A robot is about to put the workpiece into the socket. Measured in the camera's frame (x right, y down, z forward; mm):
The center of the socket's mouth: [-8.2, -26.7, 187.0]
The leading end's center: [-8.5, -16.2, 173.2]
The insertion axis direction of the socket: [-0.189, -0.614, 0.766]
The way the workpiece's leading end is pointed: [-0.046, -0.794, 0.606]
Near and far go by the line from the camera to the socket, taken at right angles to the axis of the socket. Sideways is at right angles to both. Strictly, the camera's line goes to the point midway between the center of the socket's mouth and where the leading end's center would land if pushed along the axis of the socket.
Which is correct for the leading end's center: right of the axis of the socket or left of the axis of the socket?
left

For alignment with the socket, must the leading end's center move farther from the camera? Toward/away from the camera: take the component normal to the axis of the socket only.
yes

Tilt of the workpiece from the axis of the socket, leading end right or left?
right

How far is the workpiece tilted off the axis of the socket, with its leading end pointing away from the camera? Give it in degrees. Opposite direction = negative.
-12.1
